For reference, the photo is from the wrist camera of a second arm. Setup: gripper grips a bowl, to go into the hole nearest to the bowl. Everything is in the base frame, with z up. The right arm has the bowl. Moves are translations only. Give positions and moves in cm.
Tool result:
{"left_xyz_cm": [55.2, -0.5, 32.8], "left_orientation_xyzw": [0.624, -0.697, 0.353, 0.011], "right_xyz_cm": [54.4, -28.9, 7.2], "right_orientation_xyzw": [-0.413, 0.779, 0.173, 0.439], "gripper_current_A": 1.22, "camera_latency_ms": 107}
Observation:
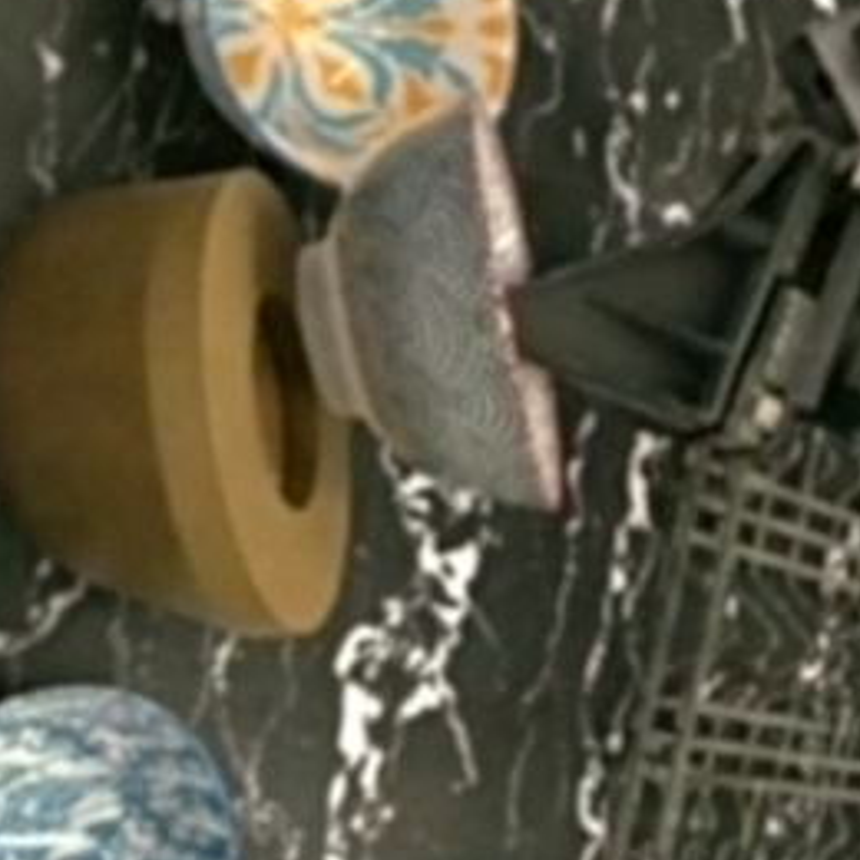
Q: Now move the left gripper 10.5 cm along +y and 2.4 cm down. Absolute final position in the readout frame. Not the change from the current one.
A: [55.2, 10.0, 30.4]
